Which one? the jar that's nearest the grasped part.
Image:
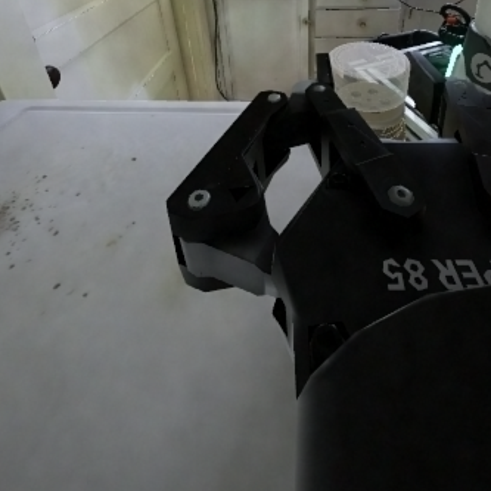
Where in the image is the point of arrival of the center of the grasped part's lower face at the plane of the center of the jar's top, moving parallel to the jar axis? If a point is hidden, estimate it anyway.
[364, 99]
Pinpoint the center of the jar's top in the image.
[369, 99]
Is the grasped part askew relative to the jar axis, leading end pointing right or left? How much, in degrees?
0°
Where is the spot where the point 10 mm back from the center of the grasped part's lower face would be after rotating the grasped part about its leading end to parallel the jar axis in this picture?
[366, 71]
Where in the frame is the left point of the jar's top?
[334, 95]
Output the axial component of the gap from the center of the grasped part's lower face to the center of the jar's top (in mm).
9
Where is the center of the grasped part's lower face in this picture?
[365, 87]
